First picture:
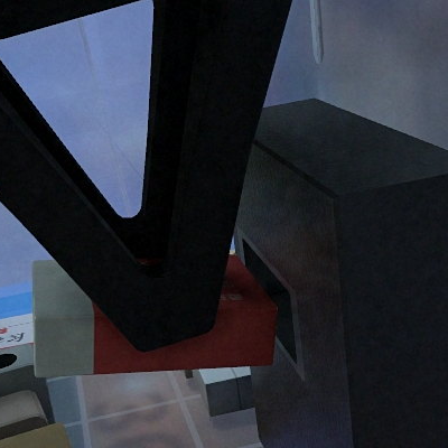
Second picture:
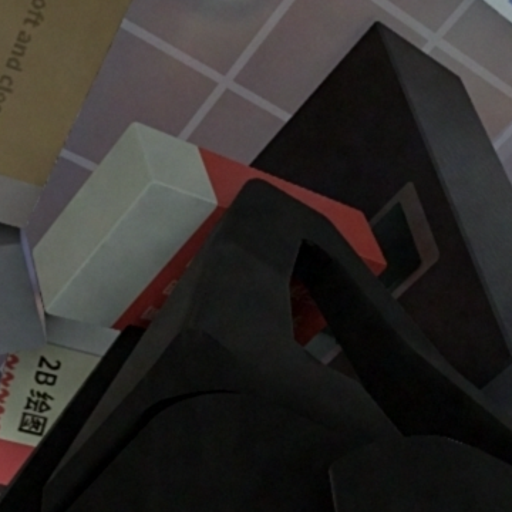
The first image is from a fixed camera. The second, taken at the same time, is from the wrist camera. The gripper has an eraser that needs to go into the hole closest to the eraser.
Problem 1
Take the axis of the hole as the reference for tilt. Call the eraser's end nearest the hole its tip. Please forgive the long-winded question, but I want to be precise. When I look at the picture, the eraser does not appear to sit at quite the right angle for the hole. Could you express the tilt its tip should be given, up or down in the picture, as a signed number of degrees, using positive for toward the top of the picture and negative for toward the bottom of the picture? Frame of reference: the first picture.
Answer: +9°
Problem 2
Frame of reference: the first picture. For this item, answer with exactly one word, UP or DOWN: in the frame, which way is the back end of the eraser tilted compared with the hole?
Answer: UP
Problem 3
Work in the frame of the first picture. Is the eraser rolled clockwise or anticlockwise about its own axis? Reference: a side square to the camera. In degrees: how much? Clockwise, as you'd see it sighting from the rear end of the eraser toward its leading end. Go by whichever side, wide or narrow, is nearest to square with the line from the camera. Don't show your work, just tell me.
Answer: clockwise, 26°
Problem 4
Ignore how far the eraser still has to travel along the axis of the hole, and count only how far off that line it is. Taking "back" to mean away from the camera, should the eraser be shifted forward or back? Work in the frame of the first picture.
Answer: back
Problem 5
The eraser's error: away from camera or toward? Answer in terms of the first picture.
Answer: Toward the camera.
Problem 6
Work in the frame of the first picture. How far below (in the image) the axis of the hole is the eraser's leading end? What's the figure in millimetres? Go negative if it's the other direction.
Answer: 1
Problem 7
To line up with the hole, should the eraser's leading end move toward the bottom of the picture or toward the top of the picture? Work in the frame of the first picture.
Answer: up
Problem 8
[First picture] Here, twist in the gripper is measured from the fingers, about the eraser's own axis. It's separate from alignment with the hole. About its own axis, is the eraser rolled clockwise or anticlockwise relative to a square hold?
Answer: clockwise
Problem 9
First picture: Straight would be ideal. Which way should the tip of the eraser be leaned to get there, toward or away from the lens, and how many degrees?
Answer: Toward the lens, 5°
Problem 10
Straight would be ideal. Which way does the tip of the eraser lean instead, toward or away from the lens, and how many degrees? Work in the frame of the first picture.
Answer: Away from the lens, 5°
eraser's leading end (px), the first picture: (254, 305)
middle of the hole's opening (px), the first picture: (267, 296)
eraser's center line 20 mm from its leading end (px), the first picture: (156, 309)
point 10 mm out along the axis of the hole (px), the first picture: (220, 306)
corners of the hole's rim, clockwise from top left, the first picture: (241, 236), (289, 292), (297, 366), (249, 298)
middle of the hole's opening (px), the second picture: (348, 291)
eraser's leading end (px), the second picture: (322, 292)
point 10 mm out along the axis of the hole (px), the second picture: (301, 268)
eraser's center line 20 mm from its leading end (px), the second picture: (226, 262)
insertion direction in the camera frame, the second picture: [0.75, 0.34, 0.57]
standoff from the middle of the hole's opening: 4 mm
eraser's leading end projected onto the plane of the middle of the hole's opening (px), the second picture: (338, 299)
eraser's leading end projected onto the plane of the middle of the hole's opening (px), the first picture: (271, 301)
